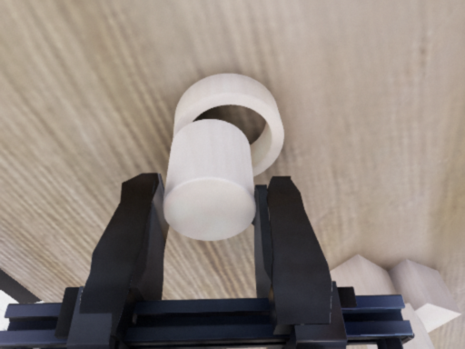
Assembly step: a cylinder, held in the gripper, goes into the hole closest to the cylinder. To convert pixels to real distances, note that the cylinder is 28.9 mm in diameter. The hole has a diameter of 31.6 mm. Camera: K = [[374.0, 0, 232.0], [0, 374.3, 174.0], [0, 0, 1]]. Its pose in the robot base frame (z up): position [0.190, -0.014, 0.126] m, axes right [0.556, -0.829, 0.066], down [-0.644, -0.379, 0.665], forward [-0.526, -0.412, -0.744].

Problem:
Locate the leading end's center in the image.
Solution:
(210, 151)
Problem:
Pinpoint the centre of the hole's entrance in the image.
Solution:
(229, 142)
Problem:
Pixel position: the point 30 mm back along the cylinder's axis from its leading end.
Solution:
(209, 212)
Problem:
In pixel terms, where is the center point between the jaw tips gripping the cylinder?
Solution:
(209, 188)
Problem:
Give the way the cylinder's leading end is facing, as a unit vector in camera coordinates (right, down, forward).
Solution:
[-0.03, -0.67, 0.74]
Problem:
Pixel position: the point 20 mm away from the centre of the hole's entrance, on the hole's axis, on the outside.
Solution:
(232, 179)
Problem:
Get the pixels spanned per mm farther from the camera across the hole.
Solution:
2.2
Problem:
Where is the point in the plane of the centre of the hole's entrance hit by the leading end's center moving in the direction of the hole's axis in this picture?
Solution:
(210, 148)
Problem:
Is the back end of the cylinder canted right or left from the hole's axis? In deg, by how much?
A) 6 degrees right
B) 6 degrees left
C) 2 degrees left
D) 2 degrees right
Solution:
C
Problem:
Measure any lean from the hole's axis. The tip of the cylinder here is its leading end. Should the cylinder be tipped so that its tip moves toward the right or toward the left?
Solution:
Its tip should move toward the left.
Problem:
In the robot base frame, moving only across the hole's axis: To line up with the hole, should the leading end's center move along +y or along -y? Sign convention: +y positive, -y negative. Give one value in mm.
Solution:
-5
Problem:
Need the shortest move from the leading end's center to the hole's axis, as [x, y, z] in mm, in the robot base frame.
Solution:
[5.6, -4.5, 0.0]
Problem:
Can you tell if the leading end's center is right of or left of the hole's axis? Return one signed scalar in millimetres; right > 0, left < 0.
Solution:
-7
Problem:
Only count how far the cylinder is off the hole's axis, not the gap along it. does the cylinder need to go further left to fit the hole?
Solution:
no
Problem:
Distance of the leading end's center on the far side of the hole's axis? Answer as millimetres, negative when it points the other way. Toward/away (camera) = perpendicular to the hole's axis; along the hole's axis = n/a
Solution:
+2
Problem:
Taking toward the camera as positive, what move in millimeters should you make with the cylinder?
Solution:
2 mm
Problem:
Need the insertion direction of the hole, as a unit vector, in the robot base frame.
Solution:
[0.00, 0.00, -1.00]
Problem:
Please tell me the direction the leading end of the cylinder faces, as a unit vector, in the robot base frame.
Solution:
[0.02, -0.03, -1.00]
